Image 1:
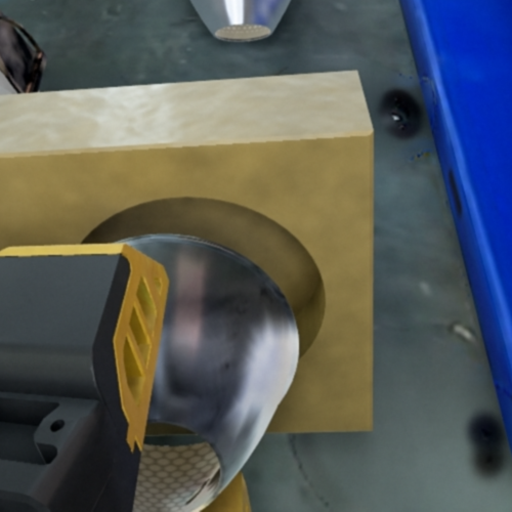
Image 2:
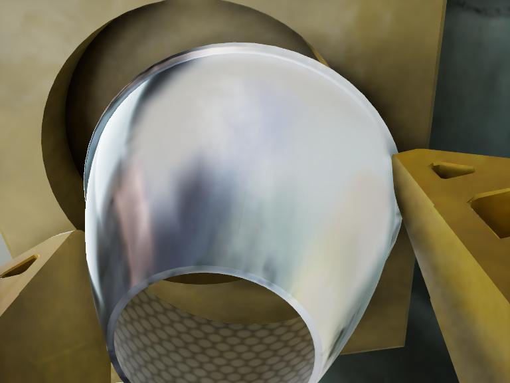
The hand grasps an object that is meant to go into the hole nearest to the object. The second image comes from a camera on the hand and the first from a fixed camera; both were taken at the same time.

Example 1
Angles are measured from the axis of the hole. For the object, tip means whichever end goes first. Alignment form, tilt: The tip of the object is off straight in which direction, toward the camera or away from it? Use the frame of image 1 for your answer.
The tip is off straight by 9° away from the camera.

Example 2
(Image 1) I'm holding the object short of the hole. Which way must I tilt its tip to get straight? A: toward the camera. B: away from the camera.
A

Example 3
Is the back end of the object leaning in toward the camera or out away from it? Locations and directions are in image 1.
toward

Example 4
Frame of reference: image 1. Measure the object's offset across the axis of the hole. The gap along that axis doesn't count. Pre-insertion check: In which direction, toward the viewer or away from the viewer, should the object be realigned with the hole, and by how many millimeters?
Toward the viewer, 10 mm

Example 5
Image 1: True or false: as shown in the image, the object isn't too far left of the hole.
False

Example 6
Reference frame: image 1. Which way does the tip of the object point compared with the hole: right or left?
Left

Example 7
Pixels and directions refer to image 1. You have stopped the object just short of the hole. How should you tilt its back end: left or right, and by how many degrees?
Left, 2°

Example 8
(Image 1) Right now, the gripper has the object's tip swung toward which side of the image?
Left
